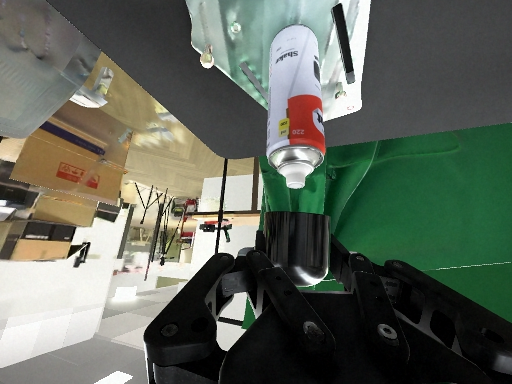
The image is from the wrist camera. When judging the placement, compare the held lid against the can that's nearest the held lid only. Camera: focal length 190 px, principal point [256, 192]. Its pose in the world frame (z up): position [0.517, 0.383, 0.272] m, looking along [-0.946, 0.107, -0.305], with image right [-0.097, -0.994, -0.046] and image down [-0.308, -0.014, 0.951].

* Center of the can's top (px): [295, 186]
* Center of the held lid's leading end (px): [296, 215]
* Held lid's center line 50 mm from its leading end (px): [294, 279]
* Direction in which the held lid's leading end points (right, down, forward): [0.08, -0.98, 0.19]
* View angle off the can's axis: 70°
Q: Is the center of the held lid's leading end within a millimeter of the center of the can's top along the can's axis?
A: No
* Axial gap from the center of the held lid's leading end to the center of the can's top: 26 mm
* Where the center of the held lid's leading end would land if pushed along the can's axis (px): [296, 186]
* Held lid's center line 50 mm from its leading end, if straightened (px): [297, 280]
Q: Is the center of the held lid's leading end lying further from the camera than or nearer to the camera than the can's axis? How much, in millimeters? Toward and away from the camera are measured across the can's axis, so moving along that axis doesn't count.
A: Hard to tell from this view: somewhere between 8 mm nearer and 4 mm further. I'd look again from closer, or from another side.
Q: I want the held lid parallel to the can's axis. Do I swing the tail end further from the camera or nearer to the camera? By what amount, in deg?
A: Nearer, 6°
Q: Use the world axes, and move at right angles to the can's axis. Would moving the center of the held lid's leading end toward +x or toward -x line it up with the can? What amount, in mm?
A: Can't tell exactly from this view: probably between 4 mm -x and 7 mm +x. I'd look again from closer, or from another side.
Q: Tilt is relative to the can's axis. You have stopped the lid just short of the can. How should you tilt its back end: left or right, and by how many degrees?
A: Right, 3°
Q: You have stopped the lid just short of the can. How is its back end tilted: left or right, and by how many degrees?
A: Left, 3°
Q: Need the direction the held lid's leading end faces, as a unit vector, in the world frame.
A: [0.11, -0.05, -0.99]
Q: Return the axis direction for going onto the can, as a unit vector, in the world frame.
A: [0.00, 0.00, -1.00]
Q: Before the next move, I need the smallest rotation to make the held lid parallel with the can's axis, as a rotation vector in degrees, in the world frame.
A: [3, 7, 0]
